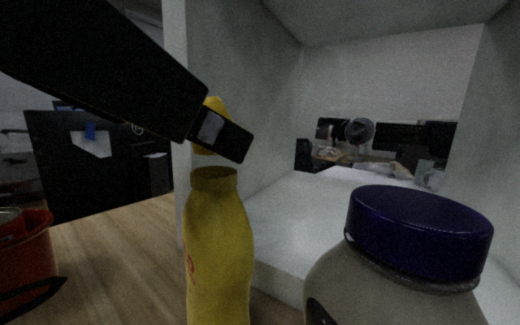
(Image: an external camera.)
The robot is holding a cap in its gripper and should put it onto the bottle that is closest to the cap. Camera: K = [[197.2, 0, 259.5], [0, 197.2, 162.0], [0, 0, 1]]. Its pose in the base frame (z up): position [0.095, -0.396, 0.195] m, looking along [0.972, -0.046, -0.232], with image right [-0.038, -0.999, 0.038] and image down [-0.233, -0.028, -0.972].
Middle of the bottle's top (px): (214, 171)
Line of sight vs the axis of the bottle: 74 deg
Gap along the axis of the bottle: 16.0 mm
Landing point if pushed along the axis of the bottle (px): (221, 168)
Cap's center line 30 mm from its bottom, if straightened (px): (220, 104)

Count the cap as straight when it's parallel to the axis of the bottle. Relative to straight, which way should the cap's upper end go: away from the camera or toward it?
Its upper end should go away from the camera.

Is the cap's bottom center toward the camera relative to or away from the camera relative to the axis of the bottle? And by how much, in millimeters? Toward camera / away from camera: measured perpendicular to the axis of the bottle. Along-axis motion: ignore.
Unclear from this view: somewhere between 0.0 mm and 12.0 mm away. A closer look or another angle would help.

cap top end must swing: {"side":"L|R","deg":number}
{"side":"R","deg":9}

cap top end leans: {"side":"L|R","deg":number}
{"side":"L","deg":9}

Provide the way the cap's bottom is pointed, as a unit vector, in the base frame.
[0.11, -0.14, -0.98]

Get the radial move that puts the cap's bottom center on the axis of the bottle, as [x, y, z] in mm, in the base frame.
[-8.1, 3.3, 0.0]

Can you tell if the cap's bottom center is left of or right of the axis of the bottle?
Right

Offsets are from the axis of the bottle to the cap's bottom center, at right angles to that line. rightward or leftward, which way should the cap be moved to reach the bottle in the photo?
leftward
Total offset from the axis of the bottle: 8.8 mm
